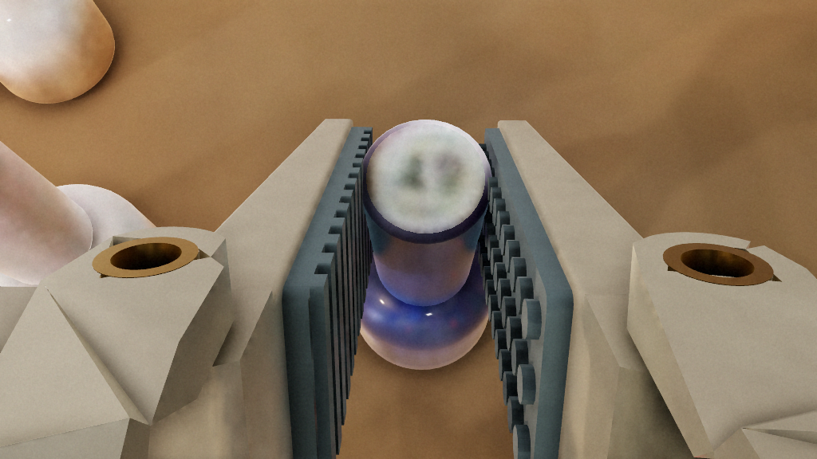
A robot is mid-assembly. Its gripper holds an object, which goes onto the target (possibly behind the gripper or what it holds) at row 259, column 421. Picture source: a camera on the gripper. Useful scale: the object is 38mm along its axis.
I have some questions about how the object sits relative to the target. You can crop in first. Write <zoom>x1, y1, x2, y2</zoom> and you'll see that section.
<zoom>300, 120, 560, 380</zoom>
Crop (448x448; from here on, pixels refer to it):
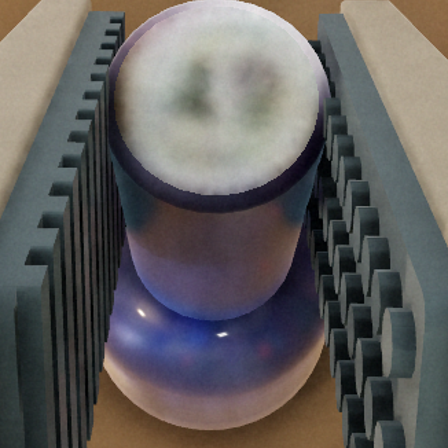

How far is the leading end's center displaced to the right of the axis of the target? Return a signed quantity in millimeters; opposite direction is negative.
0

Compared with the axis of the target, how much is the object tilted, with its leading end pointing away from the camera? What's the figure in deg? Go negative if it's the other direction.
1

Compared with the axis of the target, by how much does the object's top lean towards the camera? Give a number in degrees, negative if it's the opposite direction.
1

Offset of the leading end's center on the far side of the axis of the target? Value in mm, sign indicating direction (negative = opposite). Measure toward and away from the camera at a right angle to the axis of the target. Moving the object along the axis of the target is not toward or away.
0

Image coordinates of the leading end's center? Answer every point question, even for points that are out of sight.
[212, 242]

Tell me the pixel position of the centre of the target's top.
[209, 240]

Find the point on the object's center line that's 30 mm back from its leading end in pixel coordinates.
[215, 136]

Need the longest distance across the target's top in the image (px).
176 px

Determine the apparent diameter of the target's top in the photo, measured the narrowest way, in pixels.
166 px

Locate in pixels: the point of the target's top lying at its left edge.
[121, 240]

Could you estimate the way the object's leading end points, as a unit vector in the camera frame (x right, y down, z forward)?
[0.01, 0.32, 0.95]

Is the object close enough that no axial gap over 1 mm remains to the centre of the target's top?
Yes

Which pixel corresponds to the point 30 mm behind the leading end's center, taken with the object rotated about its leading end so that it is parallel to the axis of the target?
[213, 128]

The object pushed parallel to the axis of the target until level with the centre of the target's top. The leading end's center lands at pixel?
[212, 244]
